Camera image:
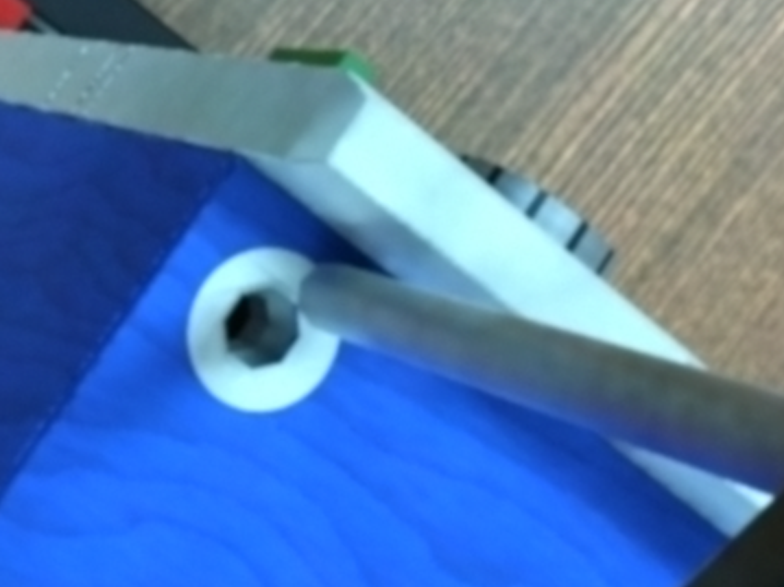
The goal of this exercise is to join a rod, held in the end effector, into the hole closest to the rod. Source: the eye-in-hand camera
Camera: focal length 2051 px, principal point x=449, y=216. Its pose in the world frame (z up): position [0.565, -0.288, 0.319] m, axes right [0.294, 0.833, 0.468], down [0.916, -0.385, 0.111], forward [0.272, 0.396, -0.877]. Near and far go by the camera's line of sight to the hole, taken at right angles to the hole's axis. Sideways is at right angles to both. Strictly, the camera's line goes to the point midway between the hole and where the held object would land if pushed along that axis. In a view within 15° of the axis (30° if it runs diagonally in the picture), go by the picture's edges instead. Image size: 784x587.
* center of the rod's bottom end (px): x=311, y=290
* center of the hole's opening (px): x=265, y=329
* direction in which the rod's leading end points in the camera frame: [-0.44, -0.09, 0.89]
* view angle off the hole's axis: 24.8°
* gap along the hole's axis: 2 mm
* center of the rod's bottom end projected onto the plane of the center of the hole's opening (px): x=304, y=288
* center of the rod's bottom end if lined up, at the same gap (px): x=272, y=332
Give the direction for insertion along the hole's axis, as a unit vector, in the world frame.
[0.00, 0.00, -1.00]
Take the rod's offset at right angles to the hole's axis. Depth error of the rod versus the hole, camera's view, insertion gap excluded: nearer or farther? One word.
farther
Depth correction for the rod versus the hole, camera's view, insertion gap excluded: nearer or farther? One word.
nearer
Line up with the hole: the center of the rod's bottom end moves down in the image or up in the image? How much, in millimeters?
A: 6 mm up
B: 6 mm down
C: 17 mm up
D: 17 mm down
B
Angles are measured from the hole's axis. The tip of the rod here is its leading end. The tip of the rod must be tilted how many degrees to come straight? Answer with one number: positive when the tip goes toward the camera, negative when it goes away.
+2.2°
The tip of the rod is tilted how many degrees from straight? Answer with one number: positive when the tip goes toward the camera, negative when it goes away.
-2.2°
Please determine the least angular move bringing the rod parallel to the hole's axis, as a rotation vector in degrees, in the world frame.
[-1, 2, 0]
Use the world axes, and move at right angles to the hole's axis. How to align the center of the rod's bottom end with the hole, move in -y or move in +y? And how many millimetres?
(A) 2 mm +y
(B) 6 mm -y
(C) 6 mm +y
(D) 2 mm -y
B
